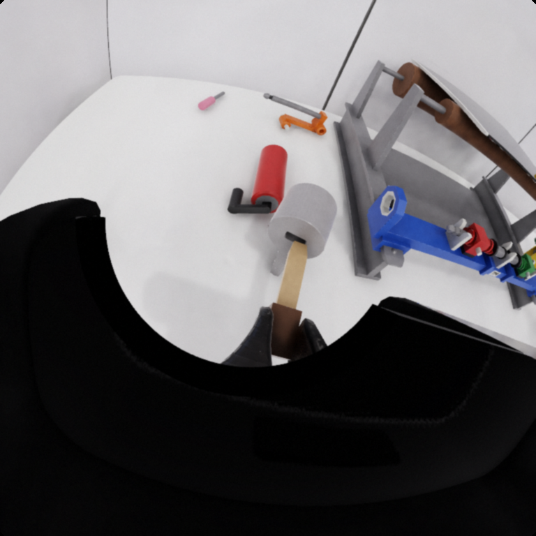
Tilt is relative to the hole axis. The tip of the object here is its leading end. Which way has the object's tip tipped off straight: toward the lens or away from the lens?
Toward the lens, by 7°.
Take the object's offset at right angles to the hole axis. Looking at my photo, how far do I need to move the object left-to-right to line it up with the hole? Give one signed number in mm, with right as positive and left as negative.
-4.1 mm
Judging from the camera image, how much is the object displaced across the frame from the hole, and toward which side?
4.1 mm toward the right
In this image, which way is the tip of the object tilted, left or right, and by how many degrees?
Left, 9 degrees
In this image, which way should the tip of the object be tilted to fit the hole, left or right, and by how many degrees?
Right, 9 degrees
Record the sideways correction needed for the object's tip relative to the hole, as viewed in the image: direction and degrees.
Right, 9°
